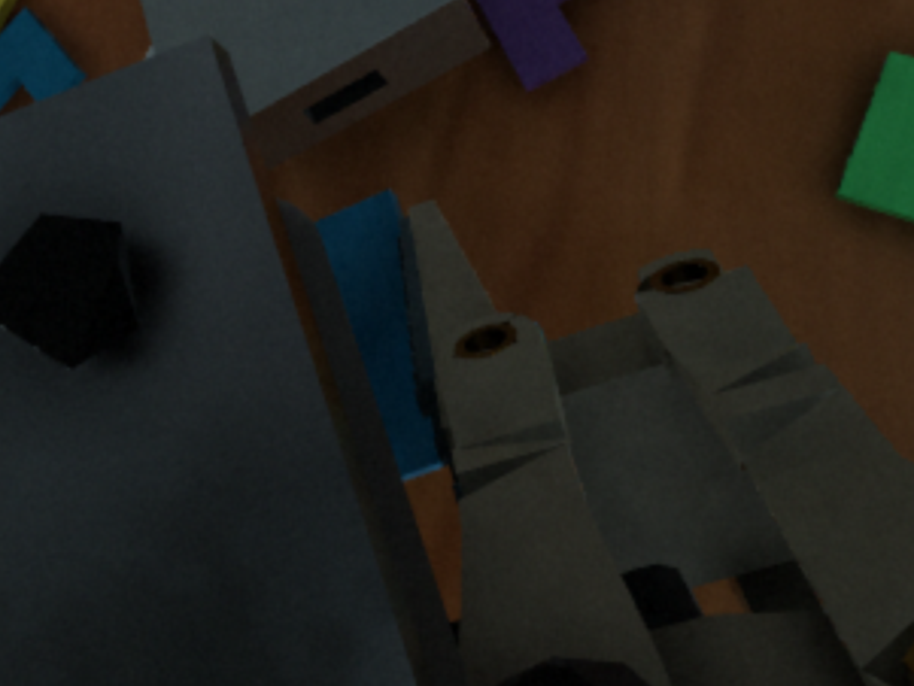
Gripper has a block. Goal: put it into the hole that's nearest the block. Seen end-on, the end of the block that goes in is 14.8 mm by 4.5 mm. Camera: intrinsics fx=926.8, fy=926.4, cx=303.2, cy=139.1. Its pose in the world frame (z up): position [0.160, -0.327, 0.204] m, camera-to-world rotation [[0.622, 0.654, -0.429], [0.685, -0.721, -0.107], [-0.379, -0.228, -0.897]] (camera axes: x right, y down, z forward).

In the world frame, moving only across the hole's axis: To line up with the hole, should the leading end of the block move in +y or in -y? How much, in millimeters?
5.1 mm +y

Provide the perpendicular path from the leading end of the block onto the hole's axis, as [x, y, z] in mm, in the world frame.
[2.0, 5.1, -1.4]

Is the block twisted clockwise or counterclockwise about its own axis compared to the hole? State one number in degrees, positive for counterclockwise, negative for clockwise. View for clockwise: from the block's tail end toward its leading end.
0

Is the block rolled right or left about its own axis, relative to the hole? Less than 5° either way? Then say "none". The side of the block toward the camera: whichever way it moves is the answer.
none

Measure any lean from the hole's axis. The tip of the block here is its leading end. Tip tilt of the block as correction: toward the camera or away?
As correction, the tip should be tilted 3° away from the camera.

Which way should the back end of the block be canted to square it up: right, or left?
It should be canted right.

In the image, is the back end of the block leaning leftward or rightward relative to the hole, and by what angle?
Leftward, 4°

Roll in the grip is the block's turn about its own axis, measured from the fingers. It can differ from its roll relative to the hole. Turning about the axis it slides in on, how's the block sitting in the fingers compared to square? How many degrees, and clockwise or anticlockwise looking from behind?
10 degrees anticlockwise

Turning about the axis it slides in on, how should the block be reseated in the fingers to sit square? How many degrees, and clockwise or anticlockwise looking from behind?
10 degrees clockwise

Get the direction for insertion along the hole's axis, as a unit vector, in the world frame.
[-0.93, 0.31, -0.21]
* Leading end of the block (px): x=355, y=209
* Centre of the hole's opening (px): x=345, y=97
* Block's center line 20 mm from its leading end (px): x=387, y=315
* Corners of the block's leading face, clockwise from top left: x=313, y=222, x=388, y=188, x=397, y=196, x=324, y=229
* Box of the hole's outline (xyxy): [301, 69, 388, 124]
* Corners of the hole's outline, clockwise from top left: x=301, y=111, x=376, y=69, x=388, y=83, x=315, y=124
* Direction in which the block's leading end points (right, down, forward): [-0.23, -0.83, 0.51]
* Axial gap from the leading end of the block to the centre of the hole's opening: 23.1 mm
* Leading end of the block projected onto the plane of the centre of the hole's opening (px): x=317, y=108
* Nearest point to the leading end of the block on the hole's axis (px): x=385, y=198
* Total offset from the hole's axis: 5.6 mm
